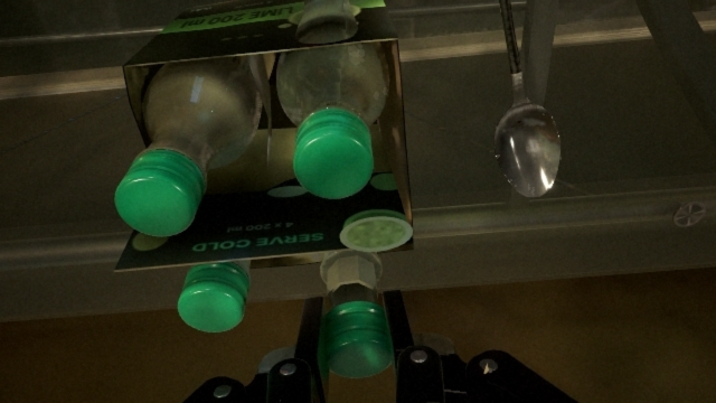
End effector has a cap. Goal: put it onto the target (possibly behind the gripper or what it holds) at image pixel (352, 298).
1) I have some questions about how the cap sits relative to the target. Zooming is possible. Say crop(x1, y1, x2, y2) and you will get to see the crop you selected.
crop(290, 250, 430, 390)
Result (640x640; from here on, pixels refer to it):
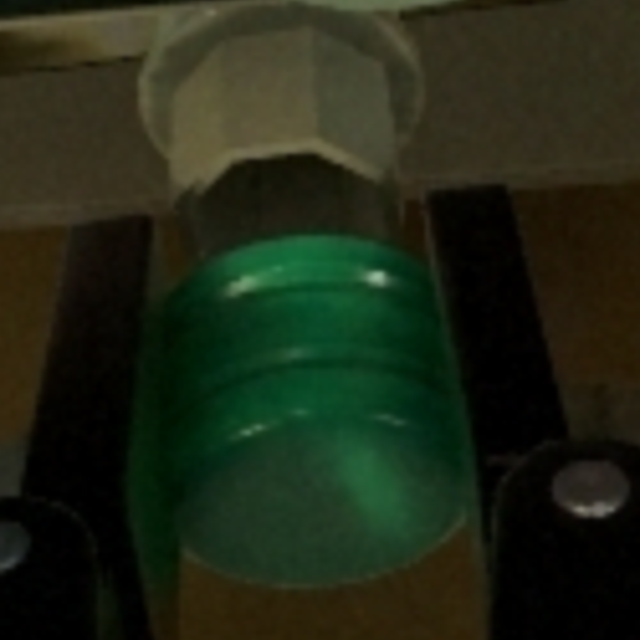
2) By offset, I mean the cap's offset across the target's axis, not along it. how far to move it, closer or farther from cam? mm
closer, 3.4 mm
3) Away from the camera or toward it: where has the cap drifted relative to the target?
Away from it
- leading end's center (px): x=303, y=325
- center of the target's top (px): x=287, y=223
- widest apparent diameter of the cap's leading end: 305 px
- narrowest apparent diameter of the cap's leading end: 180 px
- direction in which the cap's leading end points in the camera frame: [-0.06, -0.65, 0.75]
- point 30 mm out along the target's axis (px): x=301, y=525
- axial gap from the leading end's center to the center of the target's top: 8.2 mm
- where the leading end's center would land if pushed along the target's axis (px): x=299, y=250
